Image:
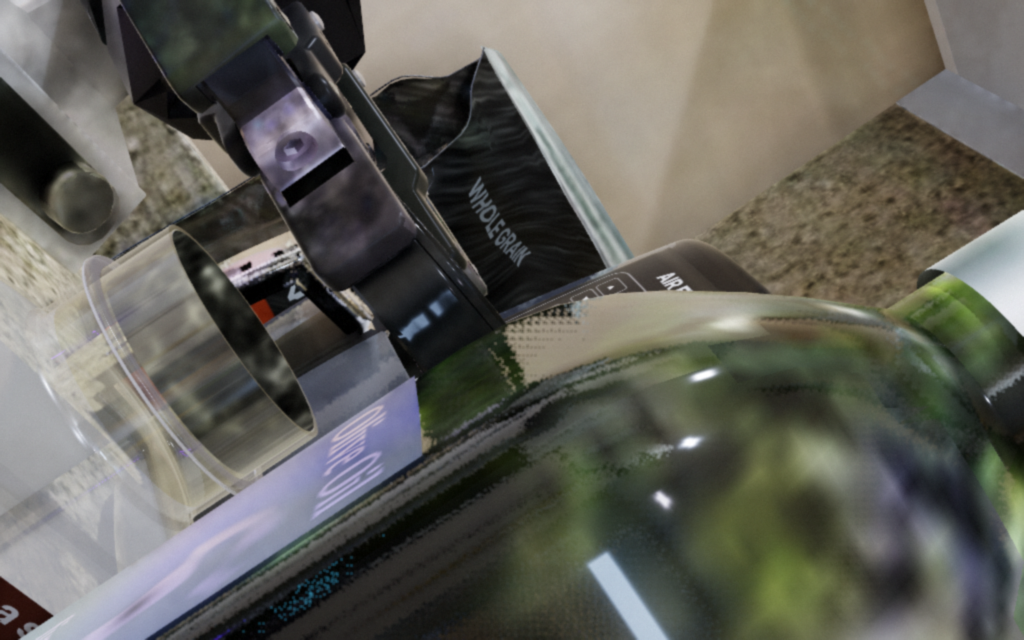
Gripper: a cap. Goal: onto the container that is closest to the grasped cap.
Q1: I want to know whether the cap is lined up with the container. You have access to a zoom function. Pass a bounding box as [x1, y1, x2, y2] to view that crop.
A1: [90, 140, 510, 560]
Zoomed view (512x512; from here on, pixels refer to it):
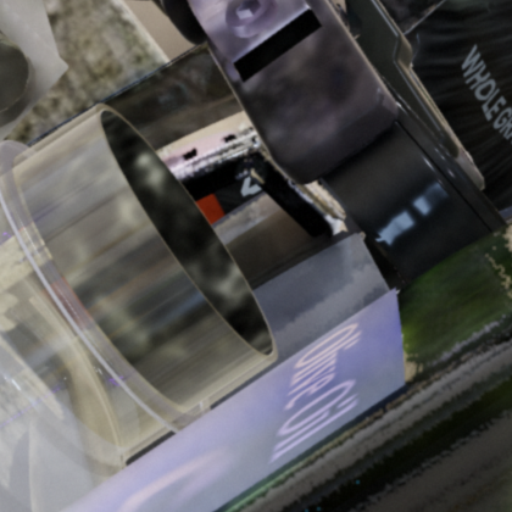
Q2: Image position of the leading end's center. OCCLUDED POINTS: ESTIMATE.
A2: (357, 217)
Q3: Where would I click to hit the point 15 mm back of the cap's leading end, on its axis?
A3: (418, 165)
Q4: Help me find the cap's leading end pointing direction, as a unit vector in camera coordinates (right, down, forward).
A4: [-0.76, 0.65, -0.05]
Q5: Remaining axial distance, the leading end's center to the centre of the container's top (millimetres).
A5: 22 mm
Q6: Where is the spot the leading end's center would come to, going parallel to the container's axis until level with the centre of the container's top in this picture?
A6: (257, 284)
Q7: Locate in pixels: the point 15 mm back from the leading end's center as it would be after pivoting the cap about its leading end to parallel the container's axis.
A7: (424, 173)
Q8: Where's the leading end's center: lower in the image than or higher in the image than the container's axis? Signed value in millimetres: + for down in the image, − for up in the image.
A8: 14
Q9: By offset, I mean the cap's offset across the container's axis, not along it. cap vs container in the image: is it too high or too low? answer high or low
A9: low
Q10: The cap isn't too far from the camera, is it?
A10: Yes, it is.
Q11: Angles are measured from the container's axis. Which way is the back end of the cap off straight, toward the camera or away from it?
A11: Away from the camera, by 2°.
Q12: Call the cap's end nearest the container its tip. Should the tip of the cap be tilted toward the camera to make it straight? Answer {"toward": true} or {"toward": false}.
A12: {"toward": false}
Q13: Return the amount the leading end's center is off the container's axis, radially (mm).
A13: 34
